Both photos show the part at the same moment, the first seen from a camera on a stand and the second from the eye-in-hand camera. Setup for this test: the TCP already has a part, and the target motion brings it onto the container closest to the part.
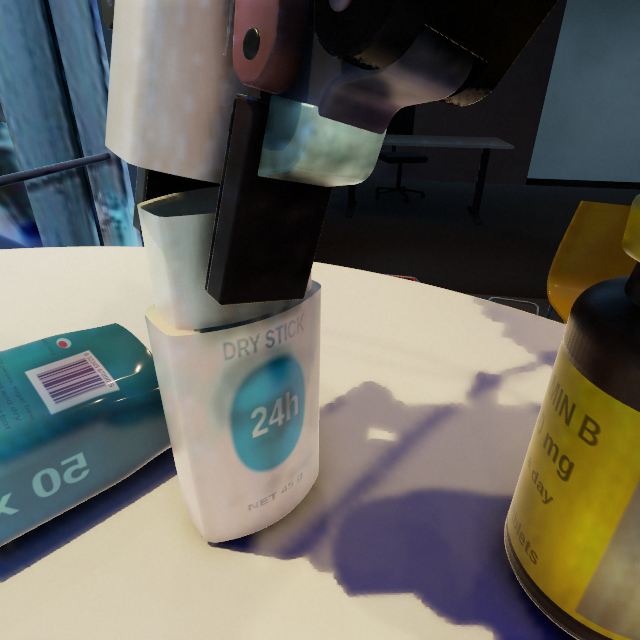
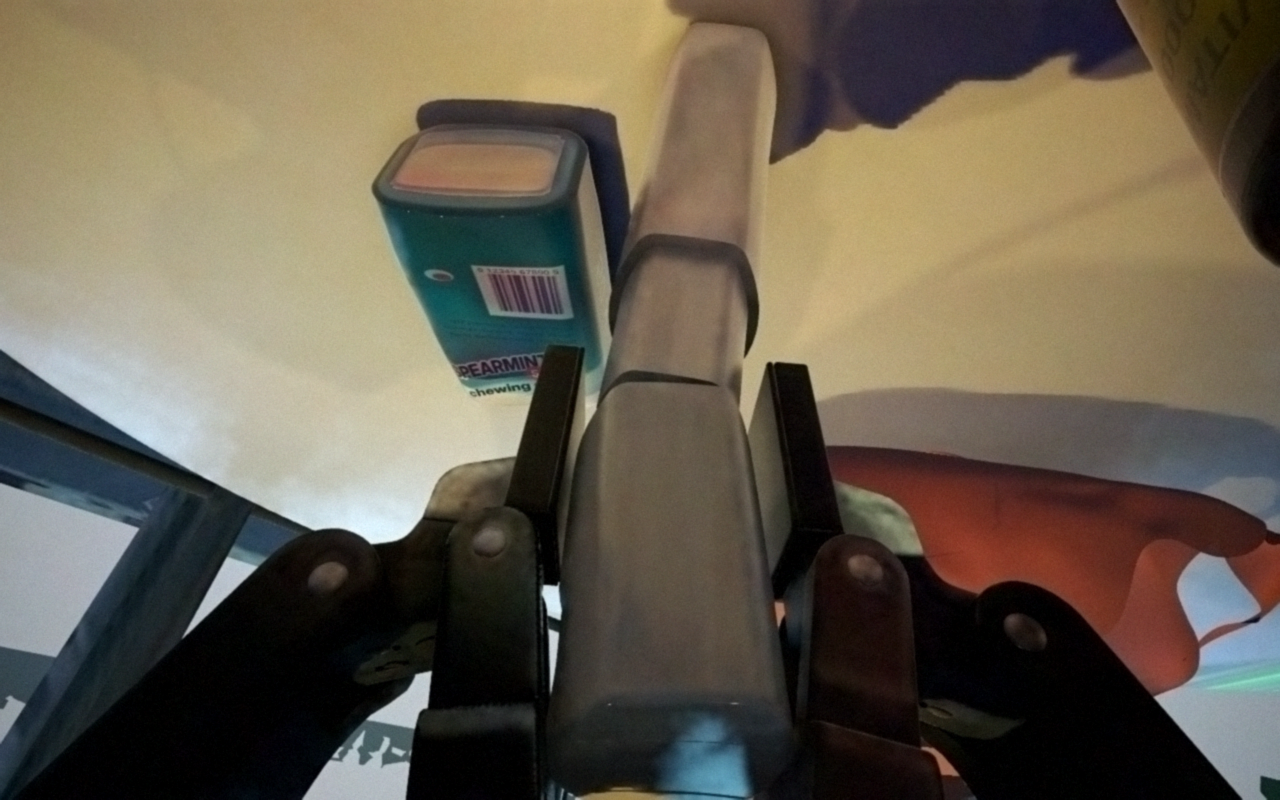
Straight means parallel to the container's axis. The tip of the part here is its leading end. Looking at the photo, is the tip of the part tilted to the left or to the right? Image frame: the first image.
To the left.

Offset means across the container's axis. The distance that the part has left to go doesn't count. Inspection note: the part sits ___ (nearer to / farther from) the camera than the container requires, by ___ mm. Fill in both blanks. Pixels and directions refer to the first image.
Nearer to, 1.3 mm

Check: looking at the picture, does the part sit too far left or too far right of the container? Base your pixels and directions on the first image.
Too far left

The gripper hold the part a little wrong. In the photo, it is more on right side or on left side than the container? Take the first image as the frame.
Left side
